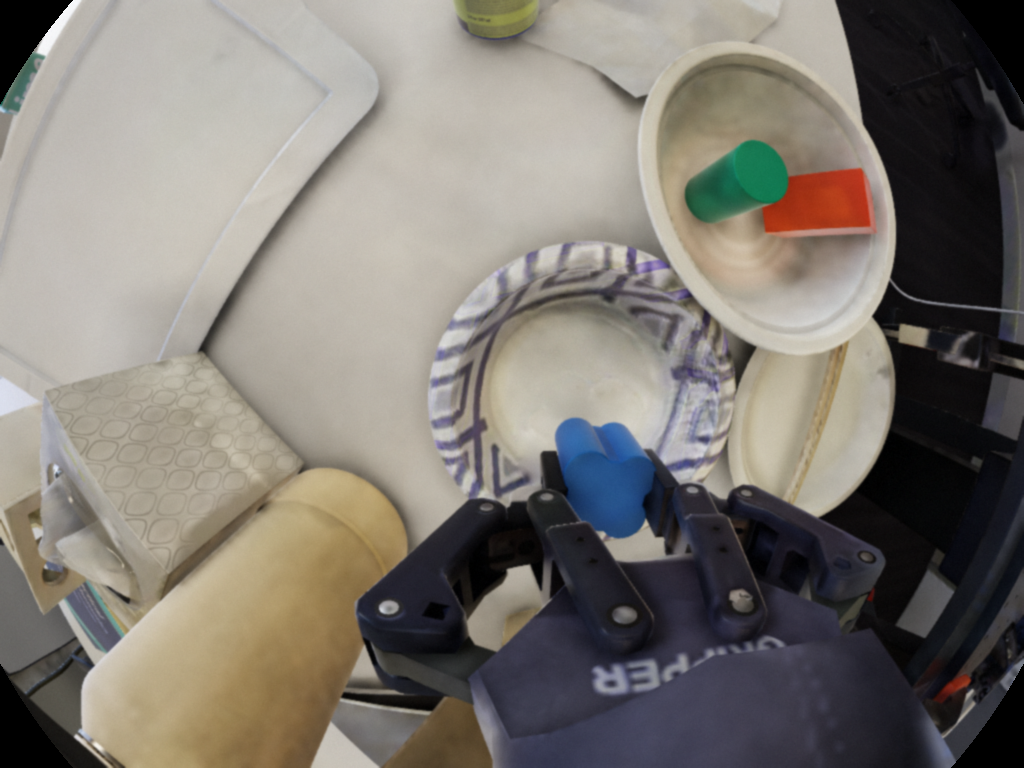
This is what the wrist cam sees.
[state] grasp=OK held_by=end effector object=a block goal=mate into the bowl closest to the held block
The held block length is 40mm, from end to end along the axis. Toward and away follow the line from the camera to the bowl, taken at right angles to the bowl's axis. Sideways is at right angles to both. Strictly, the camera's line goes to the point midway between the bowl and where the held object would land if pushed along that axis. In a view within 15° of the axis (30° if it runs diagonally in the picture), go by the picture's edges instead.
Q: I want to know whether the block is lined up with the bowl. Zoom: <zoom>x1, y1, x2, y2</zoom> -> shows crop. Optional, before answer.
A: <zoom>280, 120, 830, 670</zoom>
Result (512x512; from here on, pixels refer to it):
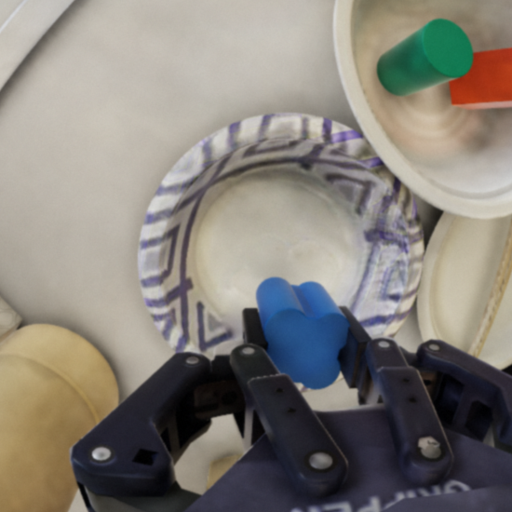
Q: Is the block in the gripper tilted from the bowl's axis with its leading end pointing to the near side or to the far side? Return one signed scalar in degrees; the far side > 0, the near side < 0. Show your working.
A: Leading end at [288, 313]
30 mm back along its center line: [300, 340]
If it were straight, that would be at [298, 340]
The difference has a component of 0.9 px to the far side
At about 2.04 px/mm, that's 0.9 / 2.04 = 0.4 mm
Its back end leans asin(0.4 / 30) = 1° that way, so its leading end points to the near side
Final answer: -1
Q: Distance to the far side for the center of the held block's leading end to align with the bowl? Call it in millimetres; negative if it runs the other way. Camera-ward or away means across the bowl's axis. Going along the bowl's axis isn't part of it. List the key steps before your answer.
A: Leading end at [288, 313], bowl at [290, 271]
Gap along the axis ≈ 1.9 mm
Pushed straight in, it lands at [288, 311]
Its miss has a component of 35.7 px to the far side
Scale that way ≈ 1.88 px/mm
Offset = 35.7 / 1.88 = 19.0 mm
Final answer: -19.0
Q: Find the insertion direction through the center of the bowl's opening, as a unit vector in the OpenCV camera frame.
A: [0.04, -0.21, 0.98]
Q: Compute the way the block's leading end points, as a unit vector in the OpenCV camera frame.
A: [0.02, -0.22, 0.98]
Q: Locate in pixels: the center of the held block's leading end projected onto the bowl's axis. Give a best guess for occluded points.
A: [291, 272]
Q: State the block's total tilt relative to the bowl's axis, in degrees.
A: 1°
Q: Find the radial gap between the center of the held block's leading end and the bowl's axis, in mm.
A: 21.2 mm
